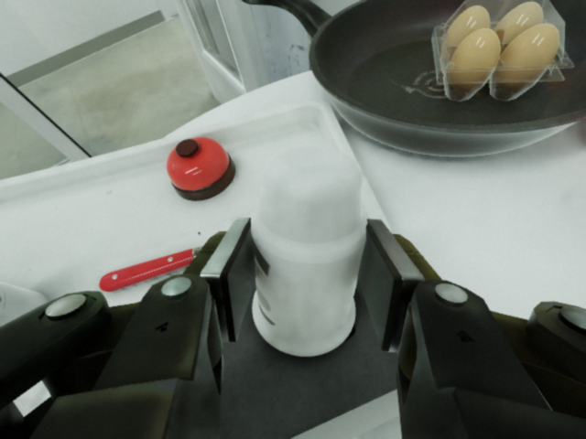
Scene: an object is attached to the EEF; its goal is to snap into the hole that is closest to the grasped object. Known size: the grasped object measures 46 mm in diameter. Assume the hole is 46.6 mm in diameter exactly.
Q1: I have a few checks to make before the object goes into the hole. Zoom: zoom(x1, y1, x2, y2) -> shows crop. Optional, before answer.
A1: zoom(150, 109, 480, 439)
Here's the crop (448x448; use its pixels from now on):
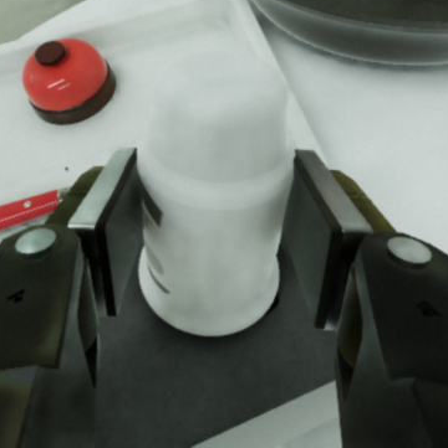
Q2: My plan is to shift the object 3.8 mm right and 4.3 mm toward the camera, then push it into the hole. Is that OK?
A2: No. That move goes the wrong way. Shift the object 3.8 mm right and 4.3 mm away from the camera. Then slide it straight in.
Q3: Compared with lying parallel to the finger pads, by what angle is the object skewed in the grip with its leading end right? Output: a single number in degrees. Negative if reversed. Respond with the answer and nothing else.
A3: -1
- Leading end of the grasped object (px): [208, 265]
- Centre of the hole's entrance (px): [220, 260]
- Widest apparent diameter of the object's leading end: 140 px
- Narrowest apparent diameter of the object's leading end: 121 px
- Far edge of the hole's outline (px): [222, 211]
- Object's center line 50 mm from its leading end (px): [215, 144]
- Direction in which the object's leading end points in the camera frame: [-0.01, 0.80, 0.60]
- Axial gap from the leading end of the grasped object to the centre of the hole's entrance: 2.6 mm
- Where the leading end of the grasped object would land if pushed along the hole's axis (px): [208, 270]
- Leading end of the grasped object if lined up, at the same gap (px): [220, 255]
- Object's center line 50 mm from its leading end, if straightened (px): [215, 143]
